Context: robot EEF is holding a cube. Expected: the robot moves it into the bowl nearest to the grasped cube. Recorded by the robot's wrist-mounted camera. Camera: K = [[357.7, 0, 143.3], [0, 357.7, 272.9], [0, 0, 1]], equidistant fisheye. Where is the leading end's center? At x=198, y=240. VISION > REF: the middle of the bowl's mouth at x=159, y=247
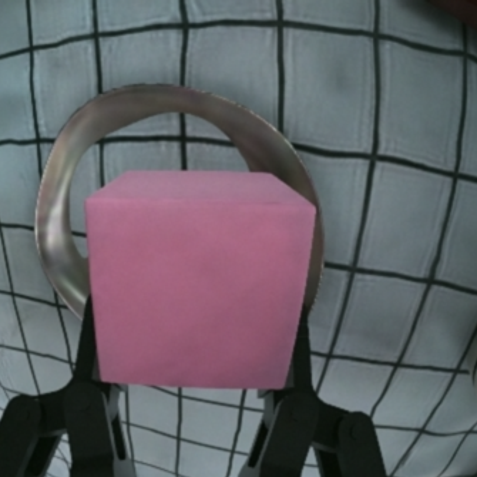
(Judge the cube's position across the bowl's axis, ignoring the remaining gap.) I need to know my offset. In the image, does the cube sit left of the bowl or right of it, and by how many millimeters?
Right of it, 20.2 mm

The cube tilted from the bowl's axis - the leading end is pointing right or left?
Left

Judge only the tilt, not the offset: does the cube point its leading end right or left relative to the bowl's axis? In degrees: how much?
13° left

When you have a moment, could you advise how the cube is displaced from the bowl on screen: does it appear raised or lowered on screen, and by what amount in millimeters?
Raised, 13.1 mm

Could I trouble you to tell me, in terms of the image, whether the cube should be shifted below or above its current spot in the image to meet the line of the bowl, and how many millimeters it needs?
Below, 13.1 mm

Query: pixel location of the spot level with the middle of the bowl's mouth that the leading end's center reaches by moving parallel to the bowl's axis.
x=207, y=225

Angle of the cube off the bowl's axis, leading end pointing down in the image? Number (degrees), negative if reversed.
+5

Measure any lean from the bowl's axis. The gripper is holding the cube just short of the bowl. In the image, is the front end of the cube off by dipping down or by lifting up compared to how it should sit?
down
